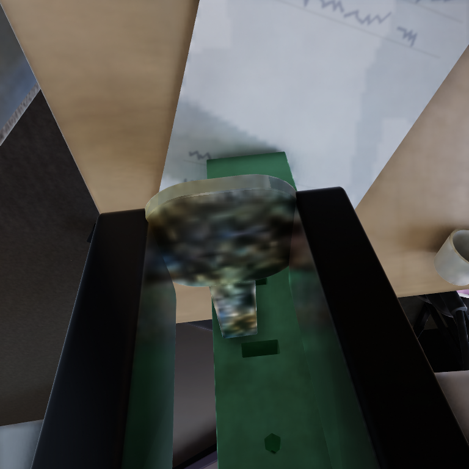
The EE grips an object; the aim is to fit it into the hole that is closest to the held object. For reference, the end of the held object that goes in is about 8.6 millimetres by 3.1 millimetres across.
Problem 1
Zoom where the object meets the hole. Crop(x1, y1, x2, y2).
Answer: crop(160, 200, 350, 390)
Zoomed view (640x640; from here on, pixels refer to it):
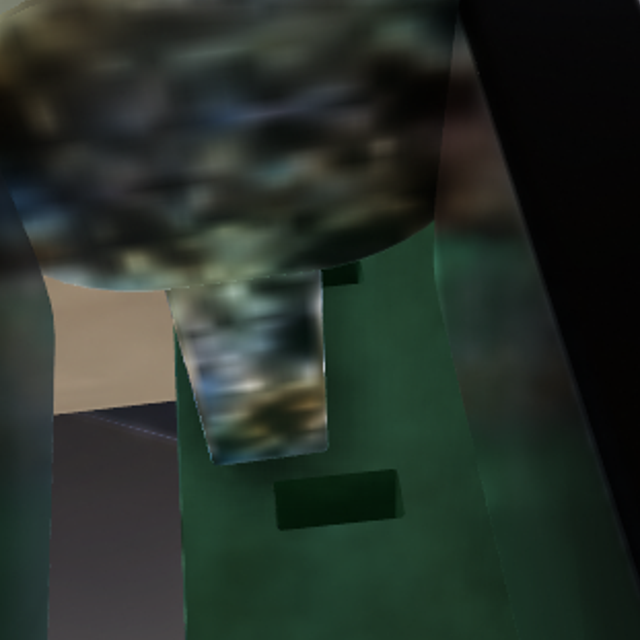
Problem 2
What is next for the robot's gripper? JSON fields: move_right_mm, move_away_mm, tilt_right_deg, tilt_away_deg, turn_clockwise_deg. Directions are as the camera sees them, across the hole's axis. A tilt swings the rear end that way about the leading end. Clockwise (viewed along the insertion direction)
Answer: {"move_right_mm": 4.7, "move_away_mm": -3.2, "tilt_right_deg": 0, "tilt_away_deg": 11, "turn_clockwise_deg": 2}
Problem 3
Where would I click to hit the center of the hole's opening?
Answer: [337, 499]
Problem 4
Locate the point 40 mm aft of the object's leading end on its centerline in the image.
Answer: [227, 143]
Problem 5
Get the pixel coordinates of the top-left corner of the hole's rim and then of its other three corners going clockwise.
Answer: [272, 481], [397, 468], [405, 517], [276, 531]
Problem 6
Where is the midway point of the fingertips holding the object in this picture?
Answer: [224, 161]
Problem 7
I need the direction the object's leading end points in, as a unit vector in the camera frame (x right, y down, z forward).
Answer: [0.06, 0.56, 0.83]
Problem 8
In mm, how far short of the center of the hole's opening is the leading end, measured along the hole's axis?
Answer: 3.8 mm
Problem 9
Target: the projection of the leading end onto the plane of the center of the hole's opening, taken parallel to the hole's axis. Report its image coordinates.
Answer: [271, 464]
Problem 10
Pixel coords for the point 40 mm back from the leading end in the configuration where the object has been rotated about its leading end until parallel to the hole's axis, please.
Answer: [216, 27]
